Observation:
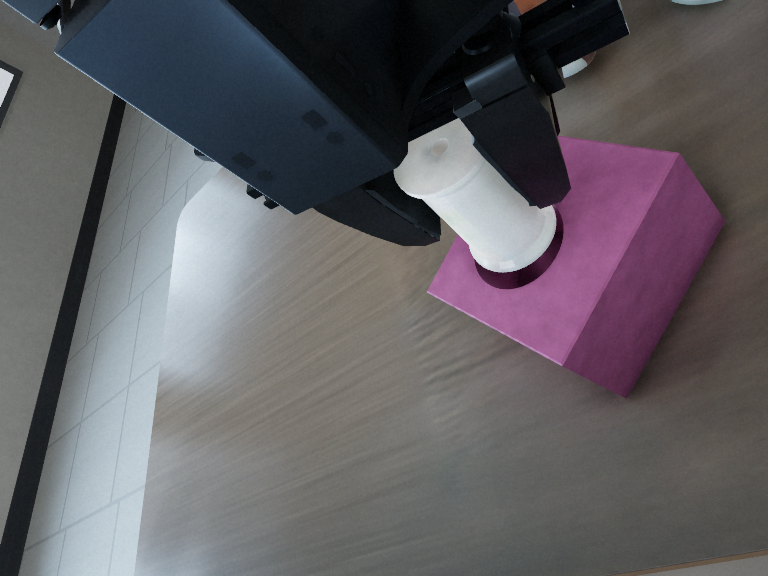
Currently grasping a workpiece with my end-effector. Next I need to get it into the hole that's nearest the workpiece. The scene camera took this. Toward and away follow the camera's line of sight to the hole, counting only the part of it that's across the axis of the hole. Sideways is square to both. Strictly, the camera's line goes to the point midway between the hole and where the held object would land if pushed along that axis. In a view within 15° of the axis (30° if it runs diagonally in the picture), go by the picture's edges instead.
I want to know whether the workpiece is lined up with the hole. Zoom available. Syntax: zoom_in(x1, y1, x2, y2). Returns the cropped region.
zoom_in(360, 50, 650, 340)
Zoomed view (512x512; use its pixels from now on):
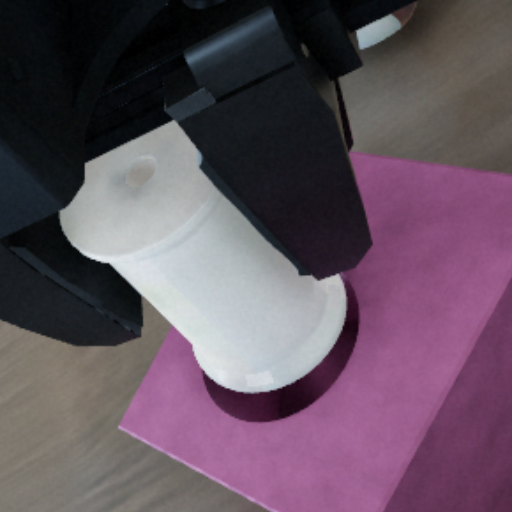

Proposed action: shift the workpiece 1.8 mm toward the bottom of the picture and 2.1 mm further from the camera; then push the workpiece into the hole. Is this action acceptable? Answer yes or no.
No. That move goes the wrong way. Swing the workpiece's tail end 7° toward the bottom of the picture and 4° further from the camera, pivoting on its leading end. Shift the workpiece 1.8 mm toward the bottom of the picture and 2.1 mm nearer to the camera. Then push it straight in.

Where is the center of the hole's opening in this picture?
[275, 338]

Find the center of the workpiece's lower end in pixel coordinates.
[267, 320]

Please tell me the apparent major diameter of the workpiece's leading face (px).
165

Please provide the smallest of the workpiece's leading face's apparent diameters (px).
127

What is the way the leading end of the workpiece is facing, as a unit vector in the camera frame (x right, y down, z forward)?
[0.57, 0.39, 0.72]

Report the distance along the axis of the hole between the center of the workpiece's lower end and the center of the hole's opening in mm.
2.5 mm

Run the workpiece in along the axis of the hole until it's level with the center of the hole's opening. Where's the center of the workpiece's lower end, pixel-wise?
[275, 325]
